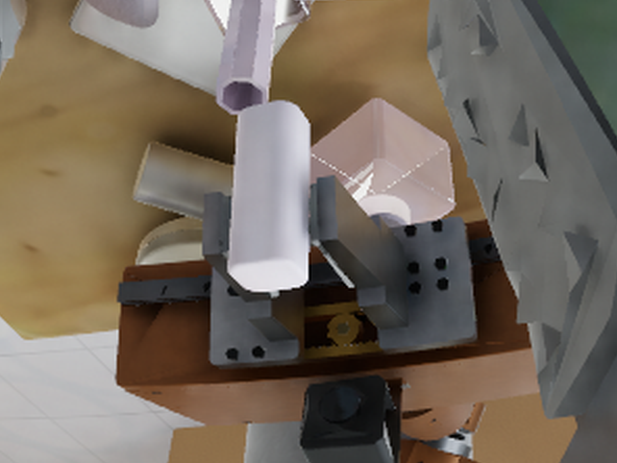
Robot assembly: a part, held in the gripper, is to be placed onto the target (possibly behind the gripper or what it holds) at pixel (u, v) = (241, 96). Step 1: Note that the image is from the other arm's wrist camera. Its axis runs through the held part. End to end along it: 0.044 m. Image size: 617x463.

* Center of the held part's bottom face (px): (273, 120)
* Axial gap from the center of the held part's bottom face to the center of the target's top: 9.1 mm
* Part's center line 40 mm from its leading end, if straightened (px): (260, 246)
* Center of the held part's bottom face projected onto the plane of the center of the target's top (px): (276, 96)
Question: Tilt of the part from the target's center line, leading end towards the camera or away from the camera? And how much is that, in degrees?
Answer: Towards, 11 degrees
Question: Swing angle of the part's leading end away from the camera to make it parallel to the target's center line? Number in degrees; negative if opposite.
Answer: 11
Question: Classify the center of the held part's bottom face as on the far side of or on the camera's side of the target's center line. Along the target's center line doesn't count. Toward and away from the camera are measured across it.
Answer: Camera's side
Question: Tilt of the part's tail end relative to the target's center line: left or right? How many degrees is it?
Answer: Right, 3 degrees
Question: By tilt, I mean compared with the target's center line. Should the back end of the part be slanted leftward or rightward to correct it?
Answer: It should be slanted leftward.
